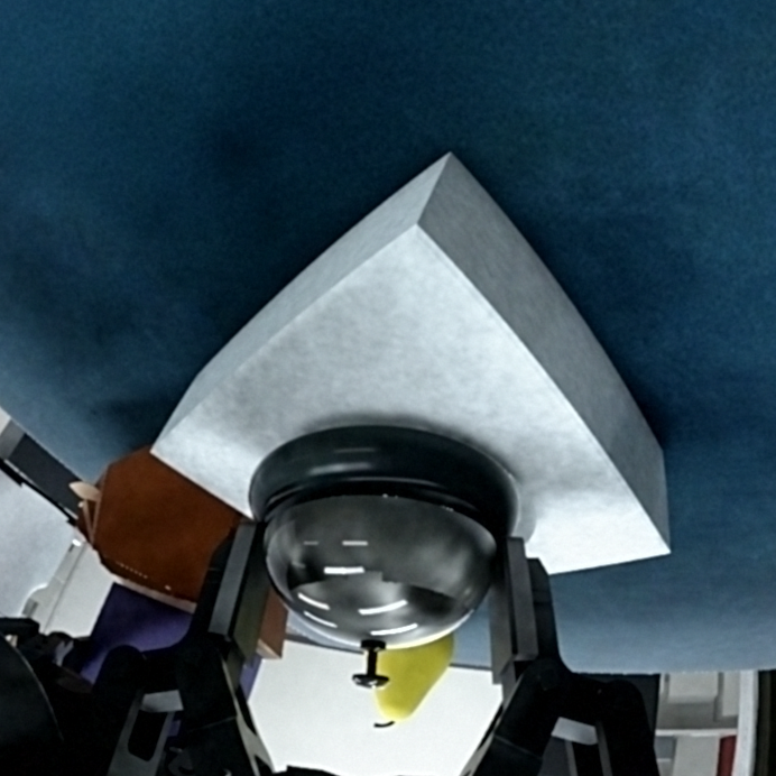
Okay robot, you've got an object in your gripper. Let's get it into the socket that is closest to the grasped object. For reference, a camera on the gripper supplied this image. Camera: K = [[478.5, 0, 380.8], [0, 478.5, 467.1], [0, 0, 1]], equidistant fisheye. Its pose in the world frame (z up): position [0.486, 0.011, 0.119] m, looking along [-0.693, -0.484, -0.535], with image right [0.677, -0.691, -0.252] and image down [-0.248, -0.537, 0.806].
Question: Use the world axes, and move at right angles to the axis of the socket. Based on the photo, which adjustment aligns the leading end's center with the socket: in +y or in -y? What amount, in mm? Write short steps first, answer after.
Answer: Move right ≈ 7.8 mm, along [0.62, -0.78, 0.00]
Move away from the camera ≈ 10.5 mm, along [-0.78, -0.62, 0.00]
y: 7.8 × -0.78 + 10.5 × -0.62 = -12.6 mm
Answer: -y, 12.6 mm
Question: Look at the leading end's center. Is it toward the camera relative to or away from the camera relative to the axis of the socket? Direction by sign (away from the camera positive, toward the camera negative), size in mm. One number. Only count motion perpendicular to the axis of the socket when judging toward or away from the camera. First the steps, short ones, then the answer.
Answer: Leading end at (383, 510), socket at (409, 510)
Gap along the axis ≈ 8.0 mm
Pushed straight in, it lands at (389, 488)
Its miss has a component of 16.0 px toward the camera
Scale that way ≈ 1.52 px/mm
Offset = 16.0 / 1.52 = 10.5 mm
Answer: -10.5
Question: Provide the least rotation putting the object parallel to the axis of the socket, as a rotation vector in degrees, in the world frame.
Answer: [-7, -8, 0]
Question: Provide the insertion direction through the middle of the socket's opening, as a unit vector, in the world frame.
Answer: [0.00, 0.00, -1.00]
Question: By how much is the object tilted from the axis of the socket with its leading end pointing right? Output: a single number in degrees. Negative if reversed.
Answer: -10
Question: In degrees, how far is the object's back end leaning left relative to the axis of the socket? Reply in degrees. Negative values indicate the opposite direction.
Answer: -10
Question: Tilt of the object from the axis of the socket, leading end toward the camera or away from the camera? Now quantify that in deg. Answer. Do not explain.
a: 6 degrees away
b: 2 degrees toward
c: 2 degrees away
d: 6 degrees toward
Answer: c
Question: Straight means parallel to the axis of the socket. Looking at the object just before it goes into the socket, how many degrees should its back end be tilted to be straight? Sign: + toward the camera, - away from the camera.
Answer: -2°
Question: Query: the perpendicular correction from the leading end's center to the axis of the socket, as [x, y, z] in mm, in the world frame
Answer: [-3.3, -12.7, 0.0]
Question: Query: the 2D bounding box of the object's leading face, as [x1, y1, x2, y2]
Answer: [250, 423, 519, 563]
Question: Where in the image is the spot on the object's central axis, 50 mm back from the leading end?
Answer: (370, 675)
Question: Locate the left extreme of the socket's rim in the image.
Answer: (289, 476)
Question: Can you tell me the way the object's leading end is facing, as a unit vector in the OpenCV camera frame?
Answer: [0.07, -0.82, 0.57]
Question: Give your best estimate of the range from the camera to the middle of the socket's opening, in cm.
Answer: 15.8 cm
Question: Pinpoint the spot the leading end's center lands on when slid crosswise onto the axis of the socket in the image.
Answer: (403, 531)
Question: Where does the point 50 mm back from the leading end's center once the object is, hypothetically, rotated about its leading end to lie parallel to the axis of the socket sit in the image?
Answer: (335, 669)
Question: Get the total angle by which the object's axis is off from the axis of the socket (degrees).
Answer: 11 degrees
